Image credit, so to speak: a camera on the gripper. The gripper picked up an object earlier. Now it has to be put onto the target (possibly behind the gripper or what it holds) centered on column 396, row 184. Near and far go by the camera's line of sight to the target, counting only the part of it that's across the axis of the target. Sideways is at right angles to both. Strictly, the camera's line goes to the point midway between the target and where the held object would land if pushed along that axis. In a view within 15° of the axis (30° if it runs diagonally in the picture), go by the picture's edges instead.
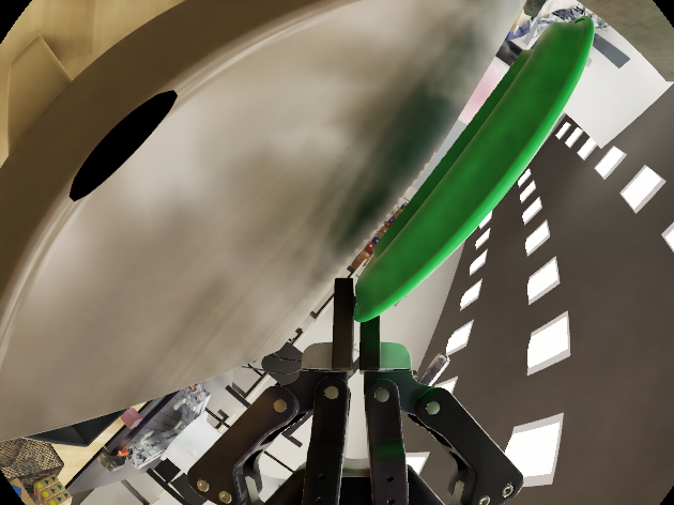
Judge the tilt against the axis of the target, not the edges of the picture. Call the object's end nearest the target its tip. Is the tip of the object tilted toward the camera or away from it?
toward
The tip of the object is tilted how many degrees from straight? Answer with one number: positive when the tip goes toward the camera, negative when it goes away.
+1.8°
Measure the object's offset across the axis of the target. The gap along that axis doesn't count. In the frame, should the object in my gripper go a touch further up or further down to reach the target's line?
down
